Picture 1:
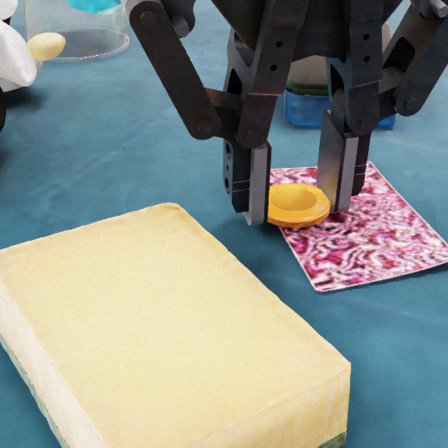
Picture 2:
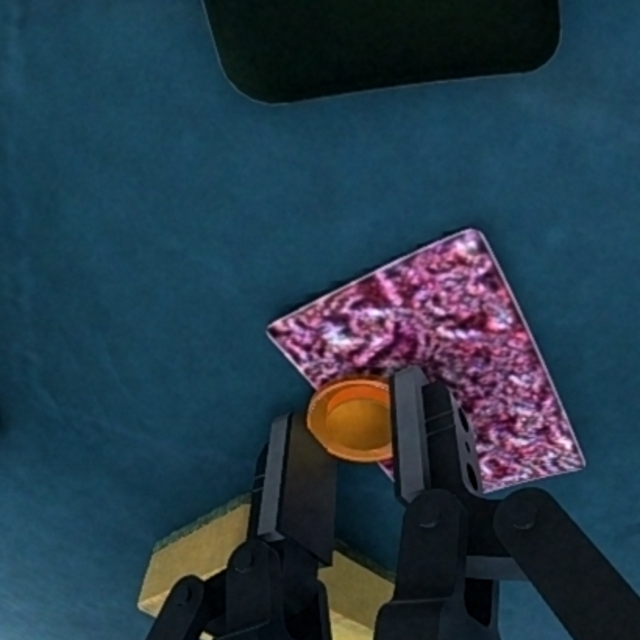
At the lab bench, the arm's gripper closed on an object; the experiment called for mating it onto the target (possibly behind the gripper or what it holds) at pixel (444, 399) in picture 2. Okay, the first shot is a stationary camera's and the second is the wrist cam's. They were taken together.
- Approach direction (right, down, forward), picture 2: [0.09, -0.58, 0.81]
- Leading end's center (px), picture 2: (364, 412)
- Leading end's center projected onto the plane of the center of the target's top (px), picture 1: (293, 216)
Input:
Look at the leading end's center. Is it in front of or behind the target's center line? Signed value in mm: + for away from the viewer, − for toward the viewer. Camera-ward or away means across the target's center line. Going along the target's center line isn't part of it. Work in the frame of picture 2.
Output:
+3
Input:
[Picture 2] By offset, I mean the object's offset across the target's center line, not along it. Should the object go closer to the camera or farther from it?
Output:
Closer
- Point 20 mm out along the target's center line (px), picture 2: (447, 455)
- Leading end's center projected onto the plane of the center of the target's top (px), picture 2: (364, 405)
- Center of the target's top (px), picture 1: (346, 218)
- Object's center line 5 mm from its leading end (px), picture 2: (363, 426)
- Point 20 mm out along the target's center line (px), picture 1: (348, 174)
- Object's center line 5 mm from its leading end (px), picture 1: (293, 199)
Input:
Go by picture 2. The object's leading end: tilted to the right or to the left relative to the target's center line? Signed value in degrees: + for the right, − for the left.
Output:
-1
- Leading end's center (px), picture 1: (293, 210)
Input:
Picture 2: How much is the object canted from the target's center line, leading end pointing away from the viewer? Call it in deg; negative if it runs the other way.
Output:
0
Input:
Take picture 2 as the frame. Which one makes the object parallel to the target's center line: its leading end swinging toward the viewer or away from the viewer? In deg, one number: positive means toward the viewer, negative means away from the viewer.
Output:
0
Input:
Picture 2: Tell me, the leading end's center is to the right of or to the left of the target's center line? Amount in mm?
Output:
21 mm left
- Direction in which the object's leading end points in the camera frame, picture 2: [0.08, -0.58, 0.81]
